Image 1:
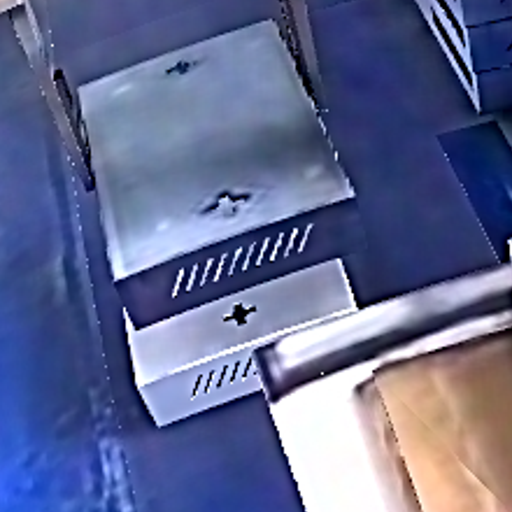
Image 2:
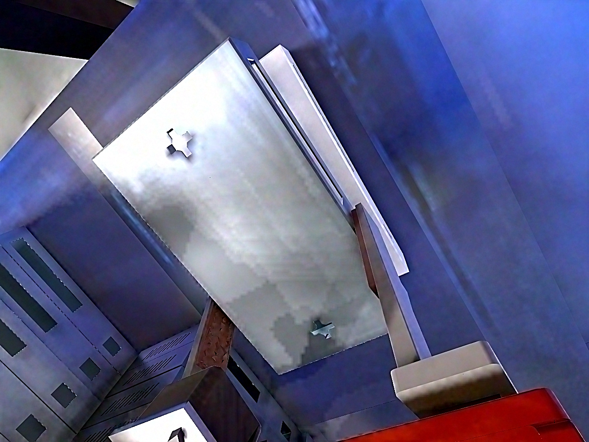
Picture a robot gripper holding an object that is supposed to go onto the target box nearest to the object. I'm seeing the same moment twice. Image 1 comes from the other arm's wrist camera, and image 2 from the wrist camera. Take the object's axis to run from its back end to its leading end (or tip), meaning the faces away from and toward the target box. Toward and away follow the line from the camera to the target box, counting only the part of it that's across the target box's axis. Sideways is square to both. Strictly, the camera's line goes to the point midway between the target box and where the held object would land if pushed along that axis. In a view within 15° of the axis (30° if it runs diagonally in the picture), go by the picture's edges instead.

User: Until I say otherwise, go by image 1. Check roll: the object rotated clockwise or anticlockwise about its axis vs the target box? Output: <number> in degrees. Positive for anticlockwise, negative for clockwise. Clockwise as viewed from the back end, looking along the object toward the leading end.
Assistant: 2
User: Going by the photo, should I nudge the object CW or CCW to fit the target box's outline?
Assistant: Nudge it 2° CW.
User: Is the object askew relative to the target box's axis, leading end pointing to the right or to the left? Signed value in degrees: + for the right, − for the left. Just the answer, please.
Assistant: -1
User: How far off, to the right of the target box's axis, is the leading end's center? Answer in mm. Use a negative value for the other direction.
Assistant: 7
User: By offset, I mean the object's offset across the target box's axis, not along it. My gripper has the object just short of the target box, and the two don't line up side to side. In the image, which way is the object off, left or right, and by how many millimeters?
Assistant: Right, 7 mm
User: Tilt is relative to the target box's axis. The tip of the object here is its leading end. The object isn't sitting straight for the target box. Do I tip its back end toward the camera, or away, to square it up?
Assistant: Toward
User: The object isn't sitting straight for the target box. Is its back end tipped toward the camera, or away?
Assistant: Away
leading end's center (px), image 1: x=216, y=180
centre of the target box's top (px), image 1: x=215, y=227
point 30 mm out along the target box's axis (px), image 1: x=197, y=178
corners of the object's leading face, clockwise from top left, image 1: x=95, y=131, x=286, y=64, x=368, y=248, x=135, y=331
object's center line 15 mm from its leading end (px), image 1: x=207, y=153
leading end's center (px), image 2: x=270, y=222
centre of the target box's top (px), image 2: x=289, y=204
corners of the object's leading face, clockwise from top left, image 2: x=124, y=148, x=247, y=43, x=407, y=292, x=285, y=343
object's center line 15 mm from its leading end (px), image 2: x=264, y=233
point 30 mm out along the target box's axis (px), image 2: x=280, y=220
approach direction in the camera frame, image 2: [0.15, -0.36, 0.92]
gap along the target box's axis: 26 mm
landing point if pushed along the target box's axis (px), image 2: x=279, y=208
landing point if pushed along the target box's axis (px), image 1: x=232, y=223
